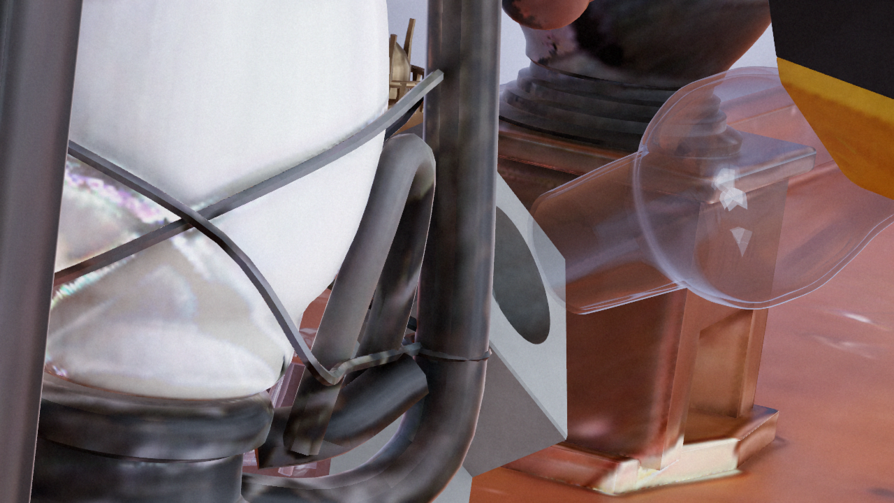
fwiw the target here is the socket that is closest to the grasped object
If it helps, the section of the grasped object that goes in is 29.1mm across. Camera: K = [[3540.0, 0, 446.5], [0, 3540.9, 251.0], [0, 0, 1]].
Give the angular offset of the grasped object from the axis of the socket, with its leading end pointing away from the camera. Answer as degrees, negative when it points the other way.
15

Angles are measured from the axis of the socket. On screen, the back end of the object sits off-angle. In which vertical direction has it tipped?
Down

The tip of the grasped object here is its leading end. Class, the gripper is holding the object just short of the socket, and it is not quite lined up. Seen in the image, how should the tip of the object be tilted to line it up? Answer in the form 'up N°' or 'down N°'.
down 3°

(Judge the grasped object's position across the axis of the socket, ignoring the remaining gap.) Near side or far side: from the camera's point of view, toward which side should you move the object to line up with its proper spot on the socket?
Near side

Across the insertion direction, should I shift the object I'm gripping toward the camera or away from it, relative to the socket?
I should shift it toward the camera.

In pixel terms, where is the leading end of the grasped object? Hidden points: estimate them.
(567, 252)

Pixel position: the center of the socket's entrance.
(512, 272)

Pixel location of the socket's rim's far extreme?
(535, 262)

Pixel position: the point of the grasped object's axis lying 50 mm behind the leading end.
(755, 186)

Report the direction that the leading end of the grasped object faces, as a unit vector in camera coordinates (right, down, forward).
[-0.76, 0.28, 0.59]

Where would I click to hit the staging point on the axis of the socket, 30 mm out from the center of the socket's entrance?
(633, 221)

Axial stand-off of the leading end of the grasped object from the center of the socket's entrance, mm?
13 mm

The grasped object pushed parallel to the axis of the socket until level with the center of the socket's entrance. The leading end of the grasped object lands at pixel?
(516, 274)

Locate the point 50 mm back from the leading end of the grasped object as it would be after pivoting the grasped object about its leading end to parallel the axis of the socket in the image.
(774, 165)
